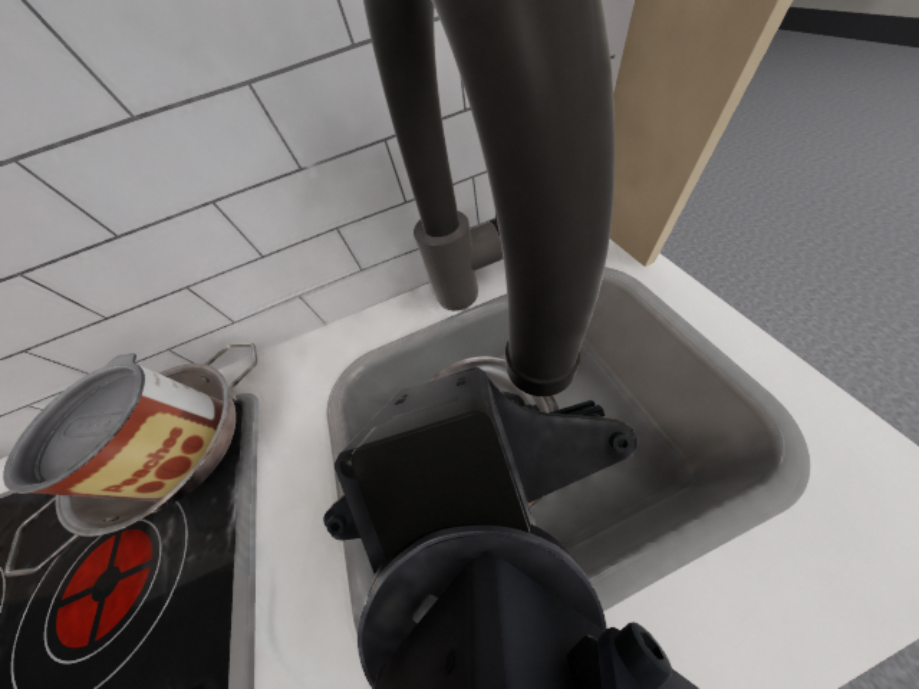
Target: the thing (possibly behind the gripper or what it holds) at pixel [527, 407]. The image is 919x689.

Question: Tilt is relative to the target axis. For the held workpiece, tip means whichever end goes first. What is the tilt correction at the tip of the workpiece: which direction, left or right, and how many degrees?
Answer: Left, 5.1°
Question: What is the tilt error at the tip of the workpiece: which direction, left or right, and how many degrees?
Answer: Right, 5.1°
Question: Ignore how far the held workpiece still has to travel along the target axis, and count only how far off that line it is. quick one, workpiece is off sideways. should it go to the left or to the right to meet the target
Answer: to the right
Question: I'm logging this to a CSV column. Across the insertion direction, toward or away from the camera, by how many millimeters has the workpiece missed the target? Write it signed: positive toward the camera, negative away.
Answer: 13.4
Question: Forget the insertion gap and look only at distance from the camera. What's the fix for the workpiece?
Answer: Move it away from the camera.
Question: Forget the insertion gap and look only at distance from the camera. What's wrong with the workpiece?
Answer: Too close to the camera.
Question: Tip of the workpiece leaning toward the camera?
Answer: No
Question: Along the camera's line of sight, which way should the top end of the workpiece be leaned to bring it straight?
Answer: Away from the camera
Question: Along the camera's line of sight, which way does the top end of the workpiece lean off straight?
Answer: Toward the camera
